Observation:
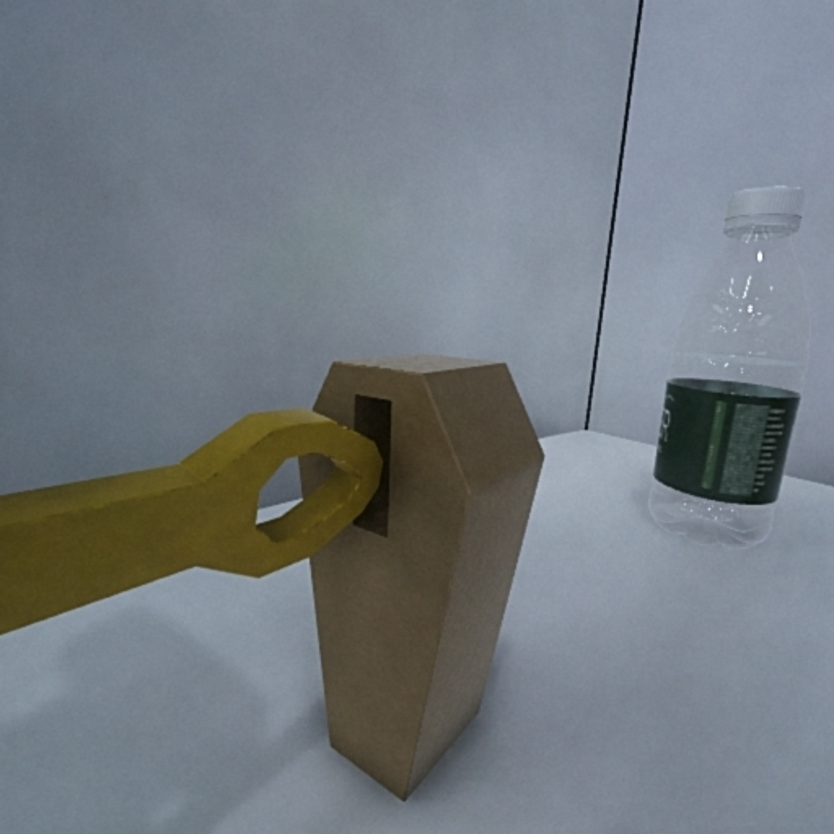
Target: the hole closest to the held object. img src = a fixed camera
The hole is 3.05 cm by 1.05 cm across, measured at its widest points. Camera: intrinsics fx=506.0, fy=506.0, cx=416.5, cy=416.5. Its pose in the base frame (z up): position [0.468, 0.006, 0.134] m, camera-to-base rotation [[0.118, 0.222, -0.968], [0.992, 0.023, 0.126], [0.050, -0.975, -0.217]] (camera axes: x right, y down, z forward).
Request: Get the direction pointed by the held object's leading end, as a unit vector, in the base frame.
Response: [-0.72, 0.69, -0.05]
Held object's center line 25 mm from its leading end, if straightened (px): [273, 499]
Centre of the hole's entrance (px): [371, 466]
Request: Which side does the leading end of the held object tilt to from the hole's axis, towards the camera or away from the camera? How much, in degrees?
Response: 1.0° away
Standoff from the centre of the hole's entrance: 0.8 mm
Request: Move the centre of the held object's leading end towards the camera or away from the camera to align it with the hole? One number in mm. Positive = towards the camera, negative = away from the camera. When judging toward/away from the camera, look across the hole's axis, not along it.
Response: 0.3
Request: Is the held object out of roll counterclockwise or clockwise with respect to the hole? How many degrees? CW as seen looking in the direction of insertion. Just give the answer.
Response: 8.6° clockwise
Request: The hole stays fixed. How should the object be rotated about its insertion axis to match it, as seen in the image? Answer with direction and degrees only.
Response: counterclockwise 8.6 degrees
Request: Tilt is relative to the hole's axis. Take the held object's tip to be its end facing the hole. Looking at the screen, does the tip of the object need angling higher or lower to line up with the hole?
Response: Higher
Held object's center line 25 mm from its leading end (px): [272, 492]
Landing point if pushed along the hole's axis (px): [370, 466]
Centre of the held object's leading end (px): [367, 467]
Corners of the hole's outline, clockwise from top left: [354, 394], [391, 400], [387, 538], [352, 524]
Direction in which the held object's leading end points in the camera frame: [0.60, -0.10, 0.80]
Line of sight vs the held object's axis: 43.9°
